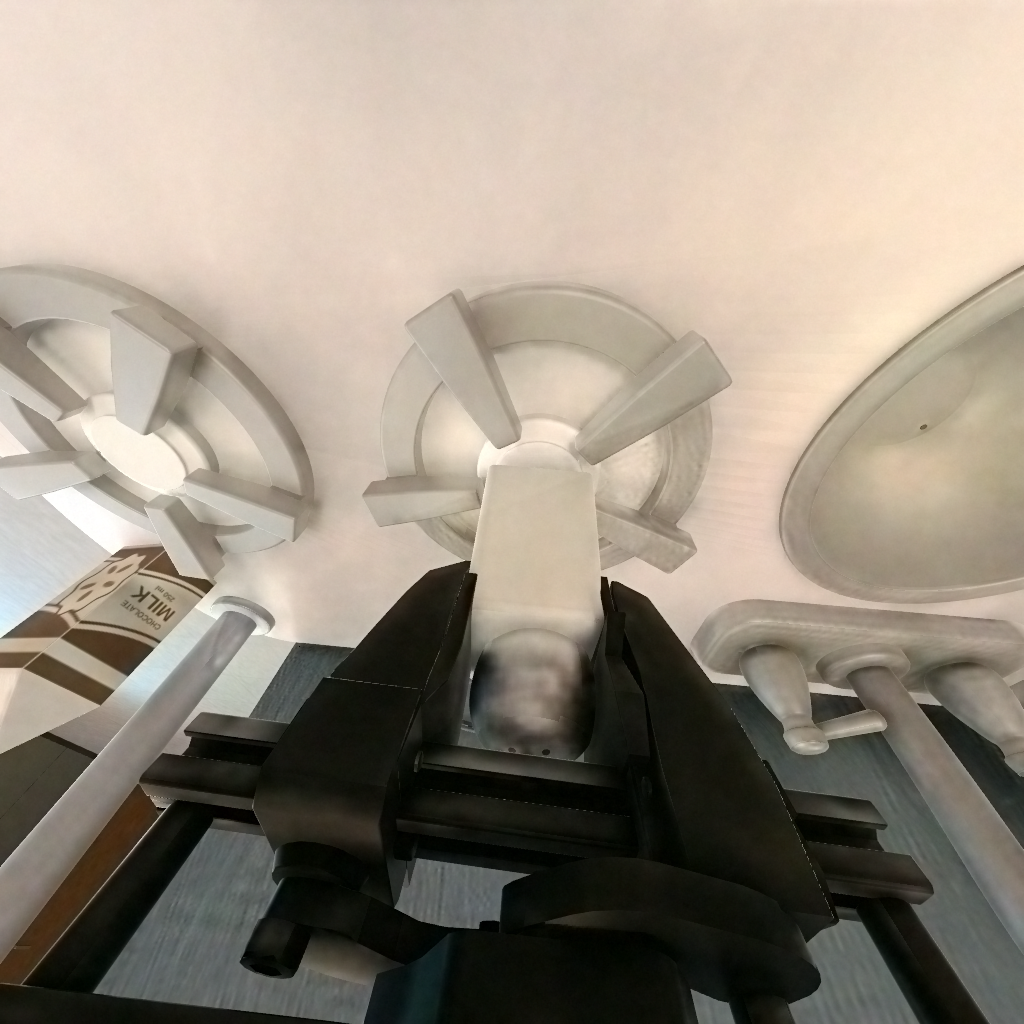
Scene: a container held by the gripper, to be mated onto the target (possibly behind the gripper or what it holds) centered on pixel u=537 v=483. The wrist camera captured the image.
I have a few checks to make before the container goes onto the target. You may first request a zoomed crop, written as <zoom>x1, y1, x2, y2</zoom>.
<zoom>240, 290, 810, 860</zoom>
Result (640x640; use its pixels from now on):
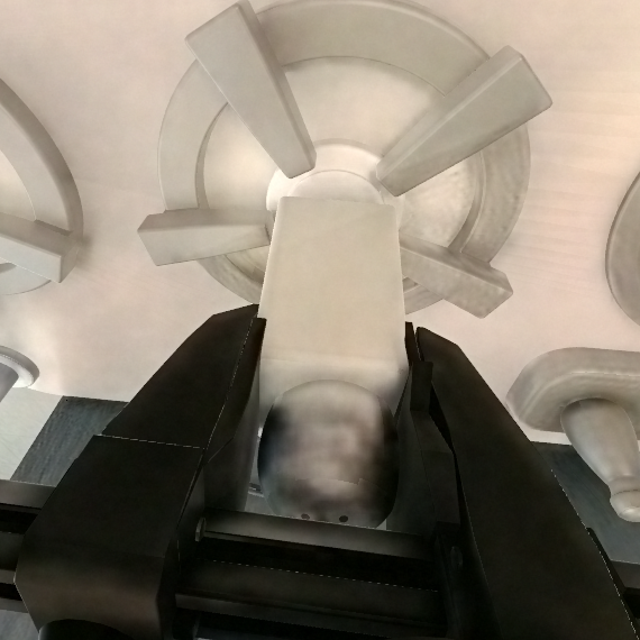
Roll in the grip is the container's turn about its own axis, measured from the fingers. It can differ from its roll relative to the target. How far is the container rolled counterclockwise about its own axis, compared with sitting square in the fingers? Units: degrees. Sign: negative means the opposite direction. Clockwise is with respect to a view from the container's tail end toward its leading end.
1
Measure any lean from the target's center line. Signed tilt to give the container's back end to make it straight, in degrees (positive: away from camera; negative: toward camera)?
+4°
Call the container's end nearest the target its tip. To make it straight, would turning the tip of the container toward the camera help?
Yes
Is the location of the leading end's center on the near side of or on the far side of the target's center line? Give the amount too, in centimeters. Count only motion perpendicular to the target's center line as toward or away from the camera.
0.06 cm to the near side
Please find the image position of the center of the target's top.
(334, 216)
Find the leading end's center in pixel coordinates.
(332, 247)
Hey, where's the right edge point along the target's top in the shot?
(385, 219)
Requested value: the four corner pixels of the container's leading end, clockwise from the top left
(278, 194), (397, 204), (378, 293), (277, 284)
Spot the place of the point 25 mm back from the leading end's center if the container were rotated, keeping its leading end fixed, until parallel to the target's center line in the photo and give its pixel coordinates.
(328, 306)
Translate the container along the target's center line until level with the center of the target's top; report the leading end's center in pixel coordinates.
(334, 215)
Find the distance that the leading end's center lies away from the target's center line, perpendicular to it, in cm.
0.06
